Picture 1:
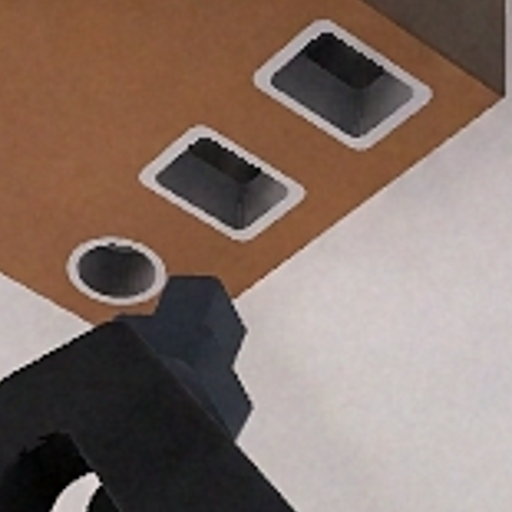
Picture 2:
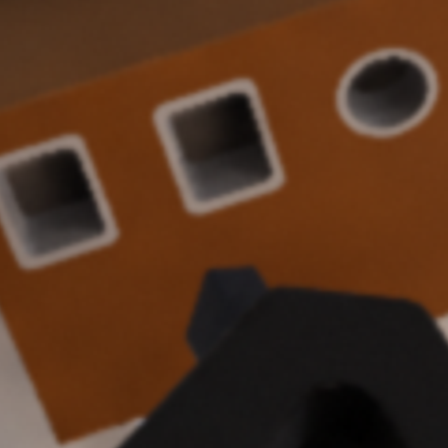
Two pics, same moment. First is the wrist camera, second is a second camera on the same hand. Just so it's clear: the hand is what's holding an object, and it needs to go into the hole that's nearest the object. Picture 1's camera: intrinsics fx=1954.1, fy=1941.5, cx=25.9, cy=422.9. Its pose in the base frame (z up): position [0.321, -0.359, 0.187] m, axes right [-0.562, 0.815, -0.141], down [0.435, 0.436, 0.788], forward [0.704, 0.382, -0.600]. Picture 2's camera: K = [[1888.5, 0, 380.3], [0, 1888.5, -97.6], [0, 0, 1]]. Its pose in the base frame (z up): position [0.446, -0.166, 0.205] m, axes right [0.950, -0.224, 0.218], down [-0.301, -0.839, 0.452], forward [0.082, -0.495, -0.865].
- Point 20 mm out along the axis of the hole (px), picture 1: x=205, y=334
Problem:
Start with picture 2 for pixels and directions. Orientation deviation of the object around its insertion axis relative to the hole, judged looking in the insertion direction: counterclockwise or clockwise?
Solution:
clockwise
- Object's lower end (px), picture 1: x=207, y=304
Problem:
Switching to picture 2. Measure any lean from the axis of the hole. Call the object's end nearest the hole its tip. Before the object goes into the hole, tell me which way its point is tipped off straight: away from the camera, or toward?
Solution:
Toward
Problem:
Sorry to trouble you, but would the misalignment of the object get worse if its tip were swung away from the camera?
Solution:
No
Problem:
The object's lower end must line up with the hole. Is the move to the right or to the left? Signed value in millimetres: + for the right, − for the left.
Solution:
3.5
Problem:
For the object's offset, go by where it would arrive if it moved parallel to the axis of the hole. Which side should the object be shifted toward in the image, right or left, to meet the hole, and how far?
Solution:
Right, 3.5 mm
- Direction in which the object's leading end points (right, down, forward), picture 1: [0.36, -0.80, 0.47]
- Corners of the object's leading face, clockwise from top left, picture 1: x=165, y=274, x=218, y=275, x=249, y=334, x=198, y=332
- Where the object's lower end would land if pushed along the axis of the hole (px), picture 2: x=192, y=178
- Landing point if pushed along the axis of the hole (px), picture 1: x=225, y=153
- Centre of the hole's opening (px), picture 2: x=220, y=147
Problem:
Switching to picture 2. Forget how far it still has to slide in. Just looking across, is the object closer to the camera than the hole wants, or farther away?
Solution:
farther away
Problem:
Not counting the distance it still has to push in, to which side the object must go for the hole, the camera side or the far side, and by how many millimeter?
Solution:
To the camera side, 2.9 mm.
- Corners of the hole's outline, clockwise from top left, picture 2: x=163, y=115, x=245, y=89, x=275, y=178, x=195, y=204
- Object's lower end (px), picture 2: x=220, y=304
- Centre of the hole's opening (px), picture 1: x=222, y=185
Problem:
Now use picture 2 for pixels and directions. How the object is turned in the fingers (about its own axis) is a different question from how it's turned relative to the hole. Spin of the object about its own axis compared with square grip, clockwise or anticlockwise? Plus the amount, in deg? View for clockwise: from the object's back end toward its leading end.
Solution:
Clockwise, 12°
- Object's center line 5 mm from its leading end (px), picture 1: x=190, y=346
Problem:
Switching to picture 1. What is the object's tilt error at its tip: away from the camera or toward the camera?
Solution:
The tip is off by 6° toward the camera.
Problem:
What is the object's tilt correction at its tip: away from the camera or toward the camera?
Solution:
The tip needs 6° away from the camera.
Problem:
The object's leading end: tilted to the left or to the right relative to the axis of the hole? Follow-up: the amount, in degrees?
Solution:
Right, 13°
